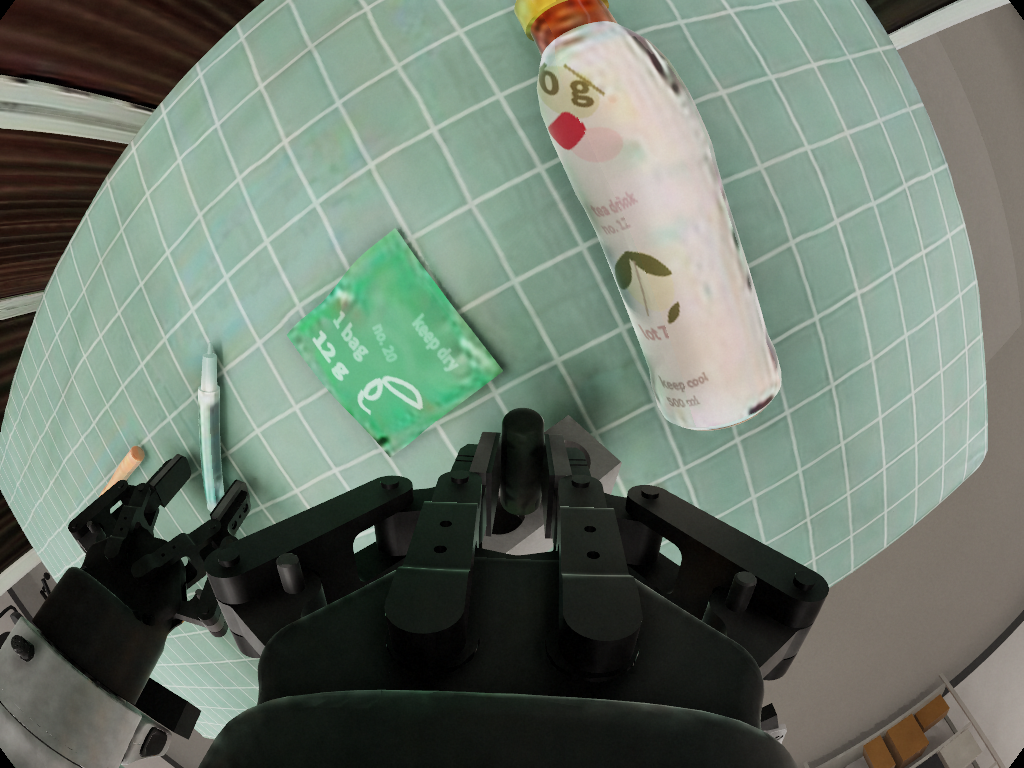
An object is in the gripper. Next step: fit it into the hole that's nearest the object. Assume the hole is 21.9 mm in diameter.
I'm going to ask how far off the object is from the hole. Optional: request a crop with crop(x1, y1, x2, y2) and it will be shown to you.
crop(470, 390, 630, 550)
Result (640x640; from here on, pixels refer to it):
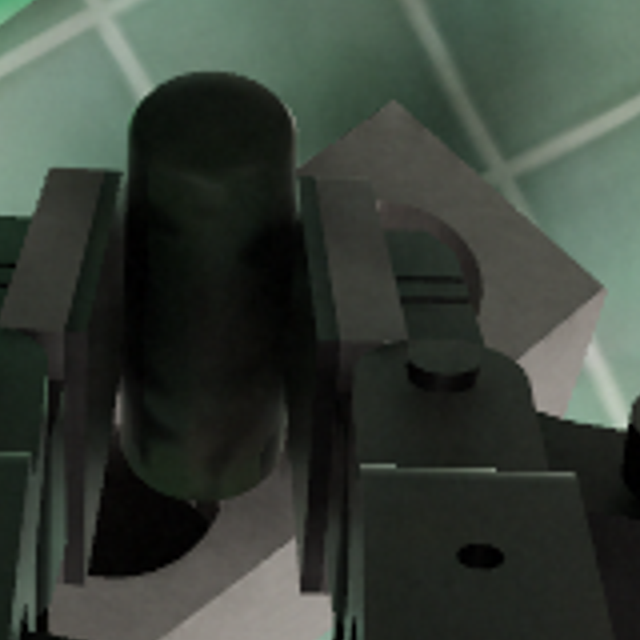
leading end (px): x=202, y=436
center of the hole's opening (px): x=116, y=479
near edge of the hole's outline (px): x=123, y=578
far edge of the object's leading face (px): x=195, y=374
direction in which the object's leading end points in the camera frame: [0.00, 0.80, 0.60]
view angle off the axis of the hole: 25.2°
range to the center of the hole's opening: 17.8 cm
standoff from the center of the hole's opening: 6.0 mm
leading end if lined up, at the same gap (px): x=113, y=453
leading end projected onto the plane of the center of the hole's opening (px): x=203, y=462

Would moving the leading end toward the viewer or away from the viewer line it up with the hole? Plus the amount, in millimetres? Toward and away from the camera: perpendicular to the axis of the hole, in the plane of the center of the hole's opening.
toward, 1.2 mm

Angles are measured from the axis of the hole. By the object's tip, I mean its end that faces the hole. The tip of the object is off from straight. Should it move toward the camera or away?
away

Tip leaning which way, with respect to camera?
Toward the camera.

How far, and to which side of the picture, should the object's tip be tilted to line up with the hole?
2.7° to the right
